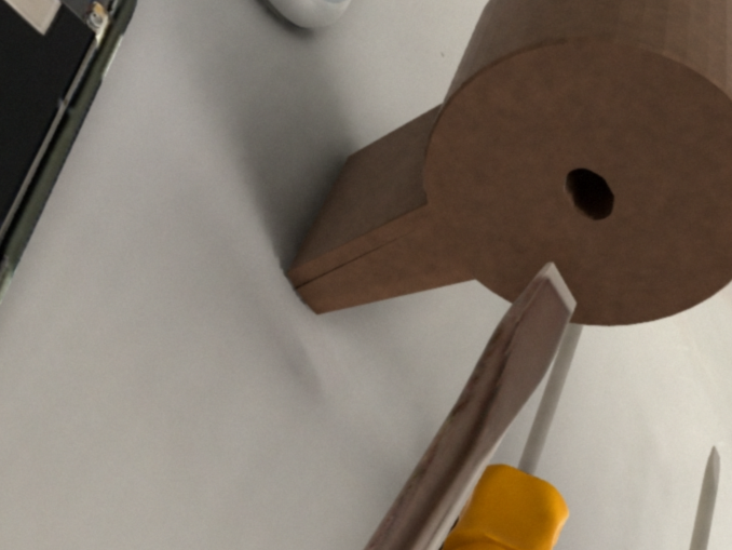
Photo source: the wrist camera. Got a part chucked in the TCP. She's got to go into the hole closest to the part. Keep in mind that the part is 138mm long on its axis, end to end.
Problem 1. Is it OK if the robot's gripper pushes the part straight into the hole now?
Not yet. Tilt the part's tail end 14 degrees right and 8 degrees to the near side, pivoting on its leading end. Move the part 1.1 mm right and 5.8 mm to the far side. Then slide it straight in.
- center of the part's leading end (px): (561, 283)
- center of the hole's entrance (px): (588, 194)
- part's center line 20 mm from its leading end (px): (483, 413)
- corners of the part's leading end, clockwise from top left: (545, 261), (553, 260), (578, 304), (570, 305)
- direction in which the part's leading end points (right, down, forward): [0.54, -0.58, 0.61]
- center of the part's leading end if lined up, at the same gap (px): (564, 326)
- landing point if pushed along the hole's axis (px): (587, 155)
